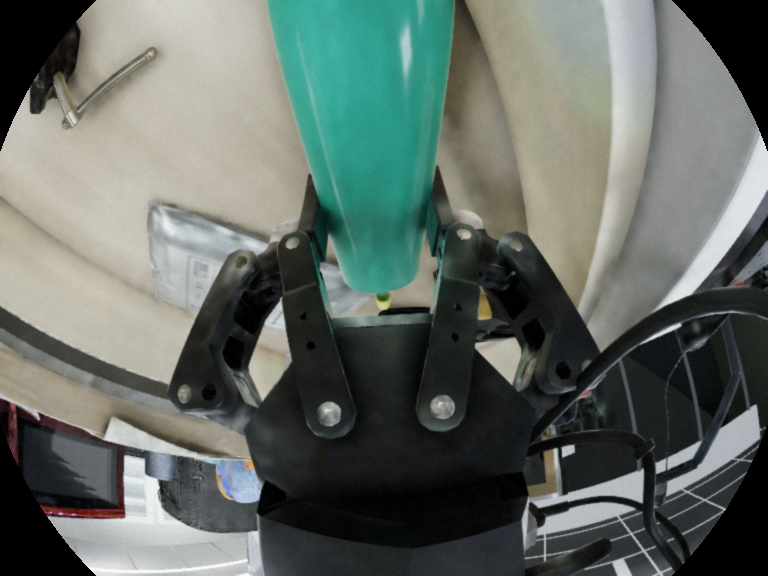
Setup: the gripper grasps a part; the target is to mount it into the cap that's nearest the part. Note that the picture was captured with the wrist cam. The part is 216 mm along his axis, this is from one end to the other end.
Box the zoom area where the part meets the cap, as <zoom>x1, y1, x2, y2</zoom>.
<zoom>340, 240, 440, 340</zoom>
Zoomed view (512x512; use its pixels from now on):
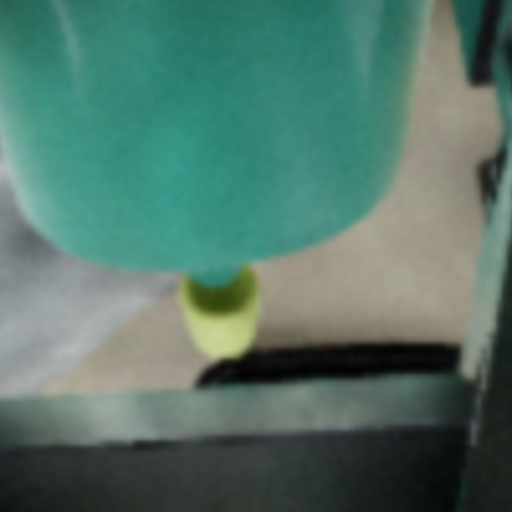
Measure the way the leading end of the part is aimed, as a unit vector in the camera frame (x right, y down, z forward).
[0.02, 0.43, 0.90]
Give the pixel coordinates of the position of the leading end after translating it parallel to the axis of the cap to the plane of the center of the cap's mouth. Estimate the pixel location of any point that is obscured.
(218, 310)
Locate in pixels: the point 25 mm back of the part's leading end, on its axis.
(207, 172)
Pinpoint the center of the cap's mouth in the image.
(219, 285)
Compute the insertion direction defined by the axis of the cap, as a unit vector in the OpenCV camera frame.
[0.05, 0.52, 0.85]
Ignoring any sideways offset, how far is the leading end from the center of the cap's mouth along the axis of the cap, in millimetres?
14.6 mm
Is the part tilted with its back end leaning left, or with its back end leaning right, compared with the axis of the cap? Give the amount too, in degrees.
1 degree right
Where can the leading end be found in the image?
(213, 258)
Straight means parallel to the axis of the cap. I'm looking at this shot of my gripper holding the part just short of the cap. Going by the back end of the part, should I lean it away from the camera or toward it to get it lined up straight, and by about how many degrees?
Away from the camera, 6°
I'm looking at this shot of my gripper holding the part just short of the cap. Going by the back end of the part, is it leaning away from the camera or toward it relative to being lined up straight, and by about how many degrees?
Toward the camera, 6°
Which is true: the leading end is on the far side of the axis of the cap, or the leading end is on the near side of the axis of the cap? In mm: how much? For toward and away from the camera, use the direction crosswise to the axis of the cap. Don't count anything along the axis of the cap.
4.1 mm to the near side
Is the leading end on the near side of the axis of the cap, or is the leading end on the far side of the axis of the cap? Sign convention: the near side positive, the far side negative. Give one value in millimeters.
4.1
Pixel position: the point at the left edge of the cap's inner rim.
(186, 289)
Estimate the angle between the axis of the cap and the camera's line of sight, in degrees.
30
